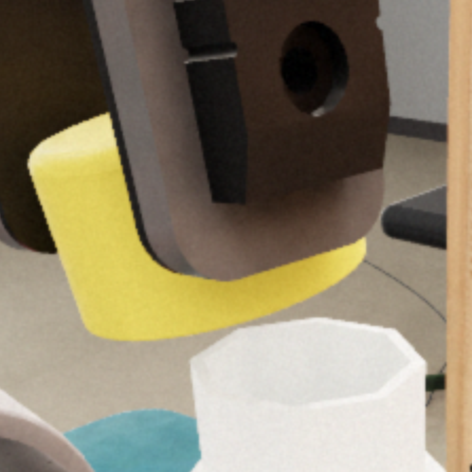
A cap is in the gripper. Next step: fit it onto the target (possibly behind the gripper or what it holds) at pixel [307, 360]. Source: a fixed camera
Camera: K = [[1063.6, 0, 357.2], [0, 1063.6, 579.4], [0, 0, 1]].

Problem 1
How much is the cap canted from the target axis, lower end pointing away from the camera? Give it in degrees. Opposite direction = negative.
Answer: -3

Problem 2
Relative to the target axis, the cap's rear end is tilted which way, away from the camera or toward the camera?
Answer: Away

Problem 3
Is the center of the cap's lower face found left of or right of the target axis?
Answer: Left

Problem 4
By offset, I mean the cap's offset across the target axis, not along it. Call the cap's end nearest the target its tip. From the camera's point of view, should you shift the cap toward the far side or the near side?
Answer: The near side

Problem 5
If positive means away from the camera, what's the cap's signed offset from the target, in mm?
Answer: +4 mm

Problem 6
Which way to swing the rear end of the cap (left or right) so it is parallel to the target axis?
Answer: Right

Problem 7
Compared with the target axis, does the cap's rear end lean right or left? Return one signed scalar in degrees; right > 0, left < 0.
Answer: -11

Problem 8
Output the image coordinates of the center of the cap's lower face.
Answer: (225, 282)

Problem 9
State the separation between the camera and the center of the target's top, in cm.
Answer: 11.8 cm

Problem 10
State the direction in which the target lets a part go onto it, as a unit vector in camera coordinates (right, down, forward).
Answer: [0.03, 0.82, 0.56]

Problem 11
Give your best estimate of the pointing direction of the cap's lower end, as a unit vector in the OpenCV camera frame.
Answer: [0.22, 0.82, 0.53]

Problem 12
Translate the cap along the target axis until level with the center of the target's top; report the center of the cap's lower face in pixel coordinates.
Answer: (232, 352)

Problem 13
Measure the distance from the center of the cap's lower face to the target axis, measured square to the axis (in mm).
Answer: 9

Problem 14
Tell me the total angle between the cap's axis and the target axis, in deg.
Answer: 11
